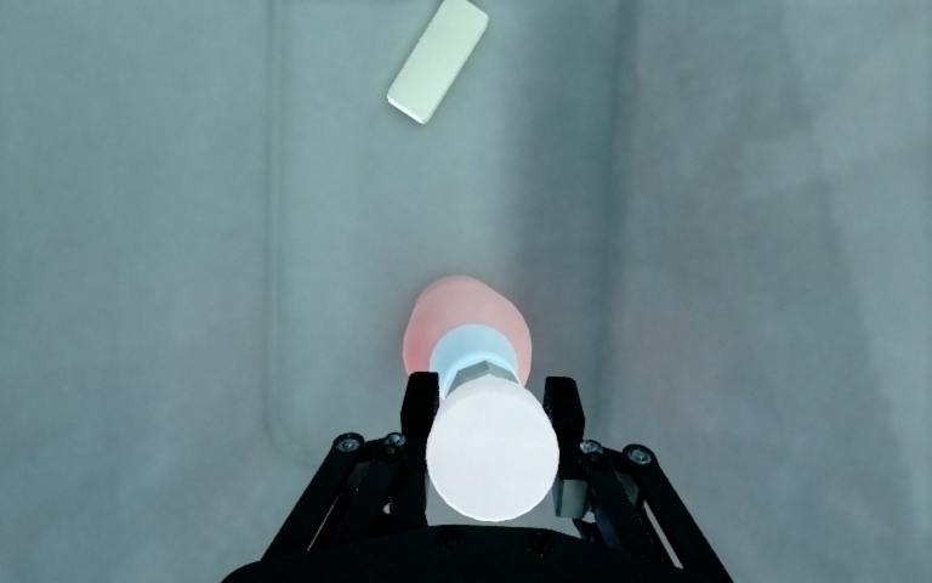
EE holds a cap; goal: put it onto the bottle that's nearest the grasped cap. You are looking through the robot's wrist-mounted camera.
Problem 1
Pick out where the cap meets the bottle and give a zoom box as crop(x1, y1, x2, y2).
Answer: crop(360, 260, 590, 490)
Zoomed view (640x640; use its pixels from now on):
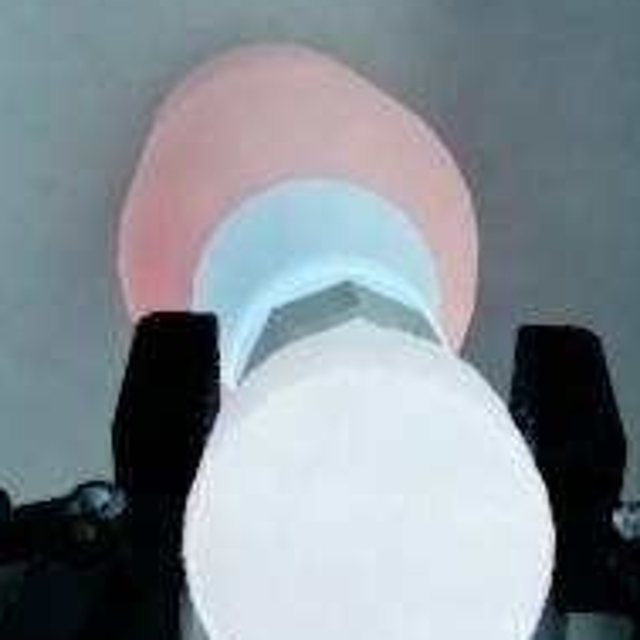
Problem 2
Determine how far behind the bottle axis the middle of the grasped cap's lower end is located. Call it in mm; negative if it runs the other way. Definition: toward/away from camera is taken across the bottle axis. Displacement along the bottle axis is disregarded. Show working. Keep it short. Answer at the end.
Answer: Leading end at [364, 491], bottle at [355, 418]
Gap along the axis ≈ 23.6 mm
Pushed straight on, it lands at [340, 414]
Its miss has a component of 8.6 px toward the viewer
Scale that way ≈ 9.11 px/mm
Offset = 8.6 / 9.11 = 0.9 mm
=> -0.9
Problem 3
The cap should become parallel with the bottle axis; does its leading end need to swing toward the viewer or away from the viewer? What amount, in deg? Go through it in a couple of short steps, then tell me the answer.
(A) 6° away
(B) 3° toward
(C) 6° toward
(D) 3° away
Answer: Leading end at [364, 491]
10 mm back along its center line: [366, 523]
If it were straight, that would be at [377, 533]
The difference has a component of 11.9 px toward the viewer
At about 11.53 px/mm, that's 11.9 / 11.53 = 1.0 mm
Its tail end leans asin(1.0 / 10) = 6° that way, so its leading end points away from the viewer
=> C
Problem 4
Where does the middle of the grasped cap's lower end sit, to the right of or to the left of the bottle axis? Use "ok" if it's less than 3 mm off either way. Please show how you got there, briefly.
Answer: Leading end at [364, 491], bottle at [355, 418]
Gap along the axis ≈ 23.6 mm
Pushed straight on, it lands at [340, 414]
Its miss has a component of 12.7 px to the left
Scale that way ≈ 9.34 px/mm
Offset = 12.7 / 9.34 = 1.4 mm
=> ok
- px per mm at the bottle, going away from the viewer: 9.1
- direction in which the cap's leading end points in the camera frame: [0.03, 0.01, 1.00]
